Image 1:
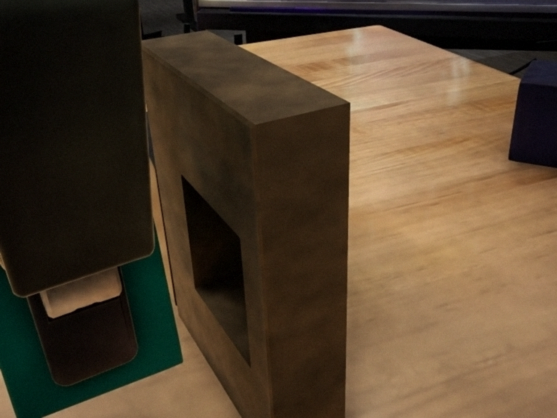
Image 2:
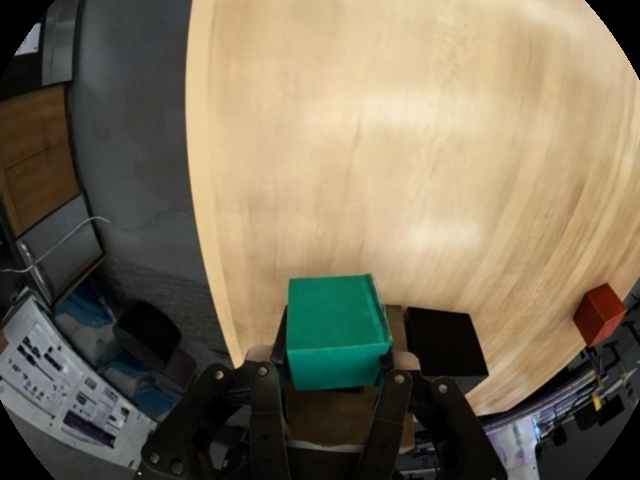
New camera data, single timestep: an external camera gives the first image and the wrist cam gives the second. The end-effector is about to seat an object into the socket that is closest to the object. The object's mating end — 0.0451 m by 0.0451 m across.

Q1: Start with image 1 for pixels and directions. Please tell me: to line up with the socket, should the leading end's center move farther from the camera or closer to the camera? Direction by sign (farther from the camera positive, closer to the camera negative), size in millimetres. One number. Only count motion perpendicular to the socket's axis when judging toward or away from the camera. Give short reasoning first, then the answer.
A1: Image 1: leading end at [146, 265], socket at [214, 267]
Image 2: leading end at [332, 355], socket at [332, 360]
Let g be the gap along the axis, d the offset away from image 1's camera, and s the offset downward in image 1
s ≈ -6.9 mm
In image 1 it looks 18.8 mm out along the axis: 0.96 g + 0.27 d = 18.8
In image 2 it looks 0.1 mm across the axis (right is positive): 0.83 d - 0.56 s = 0.1
Solving: g = 20.9 mm, d = -4.5 mm
=> 4.5
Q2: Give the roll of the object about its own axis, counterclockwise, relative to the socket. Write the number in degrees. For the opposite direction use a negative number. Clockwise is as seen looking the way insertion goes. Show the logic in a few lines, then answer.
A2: Across its leading end, its midline runs from [130, 193] to [160, 330]
Matched to the socket, that would run from [135, 198] to [156, 324]
So it's rolled about 11° counterclockwise
=> 11
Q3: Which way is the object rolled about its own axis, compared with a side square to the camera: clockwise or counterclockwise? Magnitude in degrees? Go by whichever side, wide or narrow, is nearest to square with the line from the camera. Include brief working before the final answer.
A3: Across its leading end, its midline runs from [130, 193] to [160, 330]
Square to the camera, that would run from [124, 192] to [168, 337]
So it's rolled about 23° clockwise
=> Clockwise, 23 deg
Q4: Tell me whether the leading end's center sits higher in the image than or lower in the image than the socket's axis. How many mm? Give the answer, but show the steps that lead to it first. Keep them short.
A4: Leading end at [146, 265], socket at [214, 267]
Gap along the axis ≈ 20.9 mm
Pushed straight in, it lands at [211, 245]
Its miss has a component of 22.0 px up in the image
Scale that way ≈ 3.19 px/mm
Offset = 22.0 / 3.19 = 6.9 mm
=> Higher, 6.9 mm
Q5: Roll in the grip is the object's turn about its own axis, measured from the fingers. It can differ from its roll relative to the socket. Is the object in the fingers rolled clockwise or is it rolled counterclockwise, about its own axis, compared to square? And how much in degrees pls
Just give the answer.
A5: Counterclockwise, 9 deg
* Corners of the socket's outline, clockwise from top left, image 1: [179, 172], [240, 237], [251, 369], [195, 289]
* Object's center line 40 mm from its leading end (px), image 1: [4, 309]
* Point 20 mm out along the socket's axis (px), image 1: [153, 286]
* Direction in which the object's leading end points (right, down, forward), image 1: [0.88, -0.26, 0.40]
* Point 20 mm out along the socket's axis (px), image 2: [333, 344]
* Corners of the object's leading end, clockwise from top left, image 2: [294, 327], [362, 323], [376, 384], [295, 390]
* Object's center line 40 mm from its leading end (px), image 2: [335, 313]
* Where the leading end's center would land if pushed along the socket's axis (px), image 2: [331, 370]
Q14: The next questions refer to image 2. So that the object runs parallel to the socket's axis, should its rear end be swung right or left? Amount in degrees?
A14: Right, 1 deg
